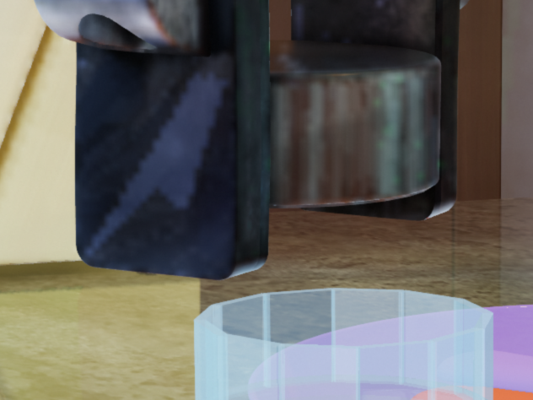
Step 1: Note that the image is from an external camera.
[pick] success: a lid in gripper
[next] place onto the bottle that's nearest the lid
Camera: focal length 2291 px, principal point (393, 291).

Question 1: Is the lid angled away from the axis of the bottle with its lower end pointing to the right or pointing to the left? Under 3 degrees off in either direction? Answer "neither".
neither
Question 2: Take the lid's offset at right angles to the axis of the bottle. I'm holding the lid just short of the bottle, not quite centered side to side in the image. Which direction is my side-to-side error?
Leftward.
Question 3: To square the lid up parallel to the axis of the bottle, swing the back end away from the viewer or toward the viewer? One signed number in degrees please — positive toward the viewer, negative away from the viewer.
0
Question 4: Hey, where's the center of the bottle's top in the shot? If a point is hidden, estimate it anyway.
(344, 316)
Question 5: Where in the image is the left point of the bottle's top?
(196, 317)
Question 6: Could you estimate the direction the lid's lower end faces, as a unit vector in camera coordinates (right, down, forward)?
[-0.01, 0.98, 0.20]
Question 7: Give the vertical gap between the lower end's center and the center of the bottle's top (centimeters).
1.67
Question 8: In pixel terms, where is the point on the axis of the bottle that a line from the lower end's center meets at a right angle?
(344, 182)
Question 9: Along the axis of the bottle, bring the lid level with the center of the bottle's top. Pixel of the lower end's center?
(266, 314)
